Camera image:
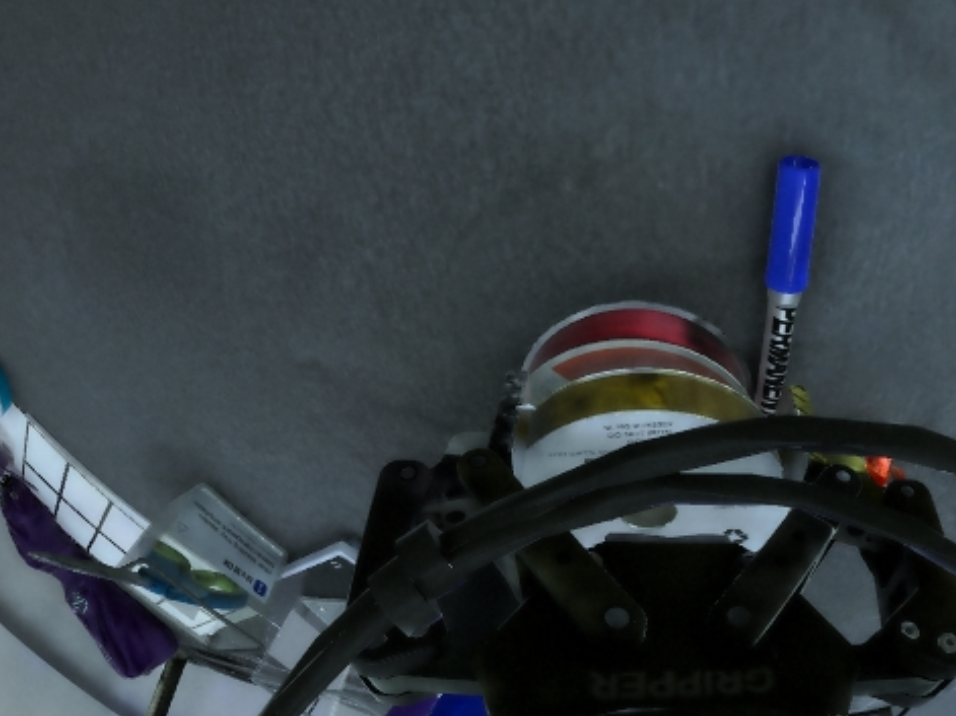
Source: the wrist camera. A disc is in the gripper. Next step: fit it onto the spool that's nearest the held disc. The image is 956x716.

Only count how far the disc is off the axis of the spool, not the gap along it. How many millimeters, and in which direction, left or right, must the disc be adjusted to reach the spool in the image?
5.5 mm, left
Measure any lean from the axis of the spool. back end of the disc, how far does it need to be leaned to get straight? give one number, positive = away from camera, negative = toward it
-2°
